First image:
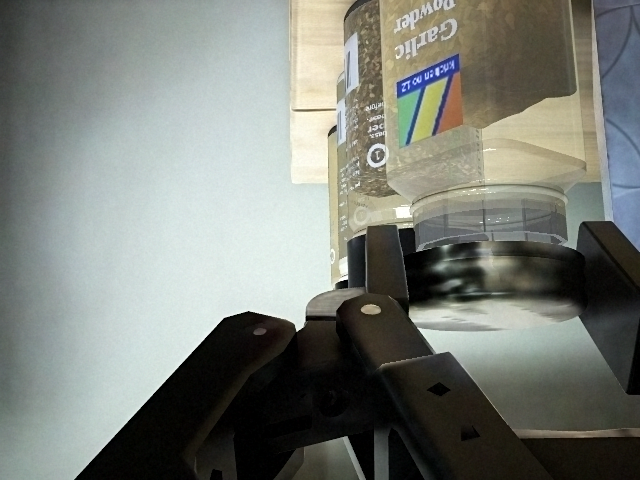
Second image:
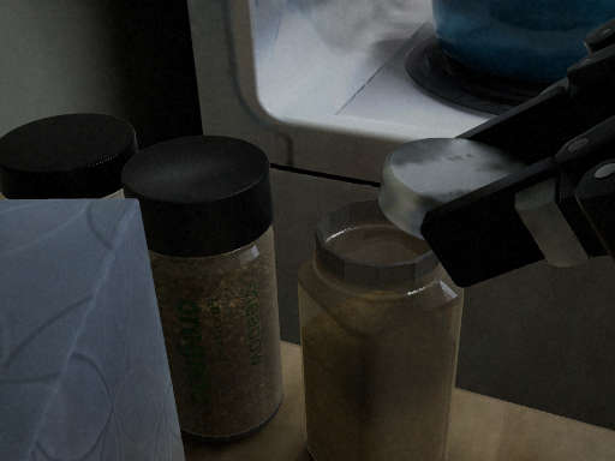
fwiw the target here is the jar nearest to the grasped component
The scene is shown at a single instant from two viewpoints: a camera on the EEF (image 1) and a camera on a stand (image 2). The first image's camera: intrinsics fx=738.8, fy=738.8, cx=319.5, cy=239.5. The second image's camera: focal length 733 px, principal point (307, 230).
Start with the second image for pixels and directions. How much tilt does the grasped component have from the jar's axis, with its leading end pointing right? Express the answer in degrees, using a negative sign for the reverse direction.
-5
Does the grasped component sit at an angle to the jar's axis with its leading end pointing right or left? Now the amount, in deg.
Left, 5°
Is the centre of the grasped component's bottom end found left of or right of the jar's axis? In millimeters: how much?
Right, 20.9 mm
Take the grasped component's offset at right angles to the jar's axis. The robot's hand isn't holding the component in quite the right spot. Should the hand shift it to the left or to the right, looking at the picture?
It should shift it to the left.
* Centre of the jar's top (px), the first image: (489, 246)
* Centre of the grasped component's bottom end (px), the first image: (484, 266)
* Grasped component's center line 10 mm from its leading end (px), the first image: (487, 309)
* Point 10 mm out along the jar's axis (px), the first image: (491, 285)
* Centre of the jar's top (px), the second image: (380, 229)
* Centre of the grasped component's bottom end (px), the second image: (454, 205)
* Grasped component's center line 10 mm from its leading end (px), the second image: (460, 175)
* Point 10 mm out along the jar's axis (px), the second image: (381, 200)
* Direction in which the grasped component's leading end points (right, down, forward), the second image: [-0.06, 0.83, 0.55]
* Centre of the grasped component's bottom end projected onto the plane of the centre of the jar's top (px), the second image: (452, 230)
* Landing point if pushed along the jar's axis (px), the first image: (482, 230)
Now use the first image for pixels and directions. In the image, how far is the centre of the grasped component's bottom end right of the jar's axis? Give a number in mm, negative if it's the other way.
-1.5
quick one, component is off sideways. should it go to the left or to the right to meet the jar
to the right
